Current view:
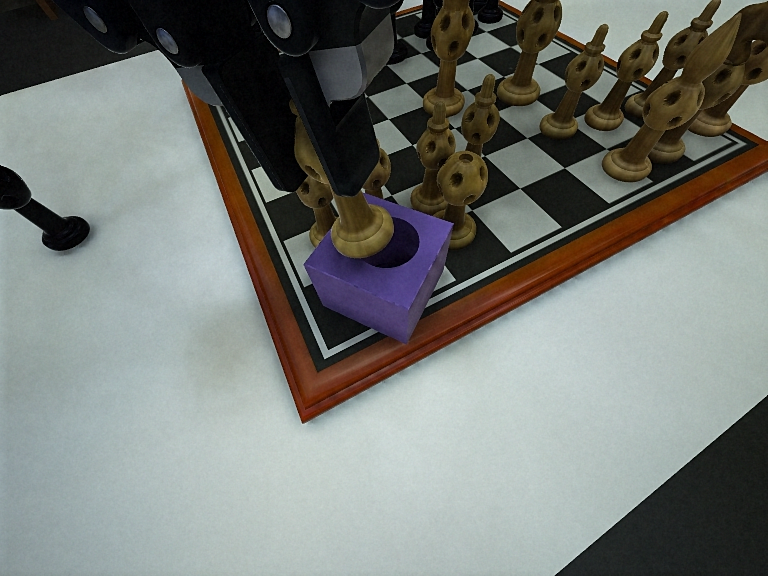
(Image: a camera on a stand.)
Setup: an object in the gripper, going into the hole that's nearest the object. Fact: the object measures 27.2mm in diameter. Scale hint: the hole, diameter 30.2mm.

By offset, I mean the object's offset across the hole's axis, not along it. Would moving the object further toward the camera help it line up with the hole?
No

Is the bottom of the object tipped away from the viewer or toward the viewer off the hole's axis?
Toward

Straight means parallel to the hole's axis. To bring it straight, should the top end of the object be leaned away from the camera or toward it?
Lean it 4.6 degrees toward the camera.

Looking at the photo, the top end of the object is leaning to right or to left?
left

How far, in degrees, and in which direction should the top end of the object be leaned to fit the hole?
9.9° to the right
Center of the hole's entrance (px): [387, 241]
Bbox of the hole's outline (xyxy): [354, 216, 419, 267]
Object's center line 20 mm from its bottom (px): [349, 199]
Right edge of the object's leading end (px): [394, 227]
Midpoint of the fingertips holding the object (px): [329, 175]
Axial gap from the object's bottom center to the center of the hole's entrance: 9.7 mm
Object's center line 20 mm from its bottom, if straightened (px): [358, 201]
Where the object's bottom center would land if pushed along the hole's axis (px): [366, 248]
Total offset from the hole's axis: 10.4 mm
